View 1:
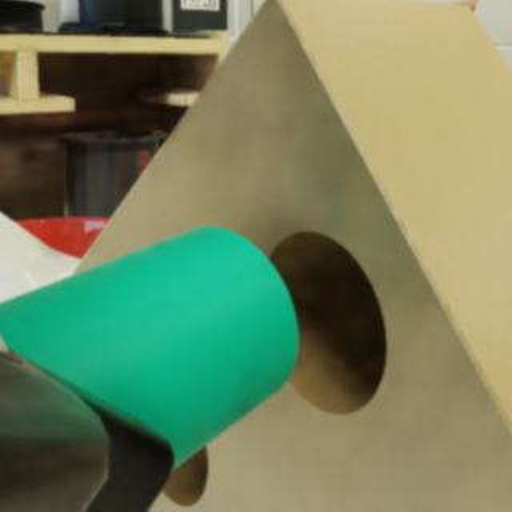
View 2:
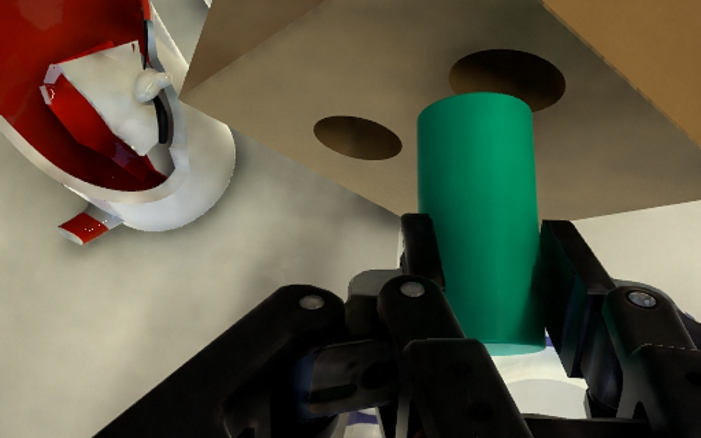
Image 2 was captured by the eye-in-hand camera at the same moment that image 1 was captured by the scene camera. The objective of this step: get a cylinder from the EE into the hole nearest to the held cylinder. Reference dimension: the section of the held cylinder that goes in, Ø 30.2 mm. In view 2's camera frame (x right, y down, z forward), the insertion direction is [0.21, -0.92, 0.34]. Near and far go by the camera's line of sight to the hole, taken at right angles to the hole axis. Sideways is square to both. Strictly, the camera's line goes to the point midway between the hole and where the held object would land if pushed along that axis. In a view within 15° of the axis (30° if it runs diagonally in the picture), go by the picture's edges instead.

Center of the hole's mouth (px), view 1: (318,321)
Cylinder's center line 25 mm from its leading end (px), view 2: (477,206)
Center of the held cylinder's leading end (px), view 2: (473,117)
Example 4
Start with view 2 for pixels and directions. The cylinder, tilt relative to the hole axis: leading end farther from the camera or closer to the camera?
Closer
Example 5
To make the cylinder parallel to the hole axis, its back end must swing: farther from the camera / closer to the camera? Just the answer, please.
Closer
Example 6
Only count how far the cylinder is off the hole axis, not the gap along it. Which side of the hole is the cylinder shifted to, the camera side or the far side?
The camera side, 3.1 mm.
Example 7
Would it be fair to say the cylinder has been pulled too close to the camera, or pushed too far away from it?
pulled
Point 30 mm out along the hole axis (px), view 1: (158,383)
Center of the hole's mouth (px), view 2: (505,83)
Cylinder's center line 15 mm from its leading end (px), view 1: (154,354)
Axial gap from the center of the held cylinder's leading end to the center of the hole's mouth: 13.6 mm
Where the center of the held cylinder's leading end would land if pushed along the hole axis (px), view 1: (292,291)
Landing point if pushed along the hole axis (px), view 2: (480,74)
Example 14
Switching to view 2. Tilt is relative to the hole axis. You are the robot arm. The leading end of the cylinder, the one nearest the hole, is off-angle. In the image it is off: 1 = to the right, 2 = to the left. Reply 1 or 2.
2
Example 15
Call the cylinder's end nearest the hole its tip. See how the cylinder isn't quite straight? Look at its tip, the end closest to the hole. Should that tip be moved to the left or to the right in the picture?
Right
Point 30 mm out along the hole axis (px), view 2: (490,181)
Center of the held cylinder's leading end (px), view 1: (228,312)
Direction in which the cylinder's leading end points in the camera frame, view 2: [0.01, -0.96, 0.29]
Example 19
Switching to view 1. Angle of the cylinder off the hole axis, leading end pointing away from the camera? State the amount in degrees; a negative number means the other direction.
7
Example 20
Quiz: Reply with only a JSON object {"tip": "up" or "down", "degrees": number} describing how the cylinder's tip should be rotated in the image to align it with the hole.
{"tip": "down", "degrees": 10}
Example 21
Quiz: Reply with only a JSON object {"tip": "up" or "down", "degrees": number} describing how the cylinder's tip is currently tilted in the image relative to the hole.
{"tip": "up", "degrees": 10}
